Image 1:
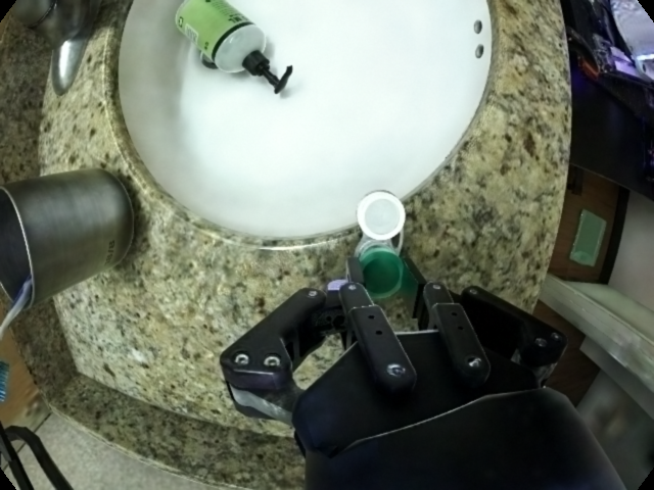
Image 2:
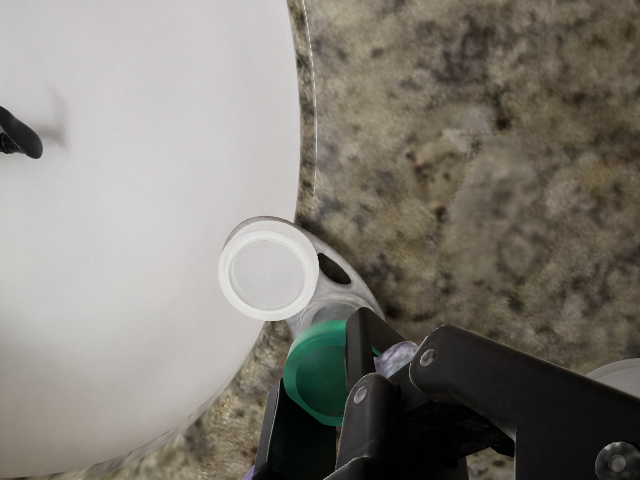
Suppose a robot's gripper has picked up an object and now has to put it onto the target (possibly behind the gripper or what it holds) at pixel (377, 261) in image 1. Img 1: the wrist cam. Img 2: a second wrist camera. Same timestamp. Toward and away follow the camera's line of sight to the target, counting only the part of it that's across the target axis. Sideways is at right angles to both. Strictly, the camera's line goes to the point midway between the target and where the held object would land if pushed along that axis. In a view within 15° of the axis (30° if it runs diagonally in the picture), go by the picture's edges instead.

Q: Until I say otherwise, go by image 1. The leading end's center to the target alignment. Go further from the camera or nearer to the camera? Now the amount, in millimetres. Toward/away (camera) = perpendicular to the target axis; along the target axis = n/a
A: nearer, 1.5 mm
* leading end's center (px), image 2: [338, 365]
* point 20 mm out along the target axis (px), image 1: [382, 271]
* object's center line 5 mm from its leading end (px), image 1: [379, 273]
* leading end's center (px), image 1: [378, 270]

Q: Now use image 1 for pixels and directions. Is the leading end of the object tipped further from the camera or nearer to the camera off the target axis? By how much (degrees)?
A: further, 0.2 deg
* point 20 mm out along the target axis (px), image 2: [333, 372]
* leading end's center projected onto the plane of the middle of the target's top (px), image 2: [340, 345]
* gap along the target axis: 12.2 mm
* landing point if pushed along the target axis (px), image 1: [375, 264]
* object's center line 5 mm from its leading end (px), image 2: [337, 374]
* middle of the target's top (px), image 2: [337, 338]

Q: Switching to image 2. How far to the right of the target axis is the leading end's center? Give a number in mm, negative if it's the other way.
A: 1.2

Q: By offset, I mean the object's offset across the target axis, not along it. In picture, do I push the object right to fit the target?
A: No
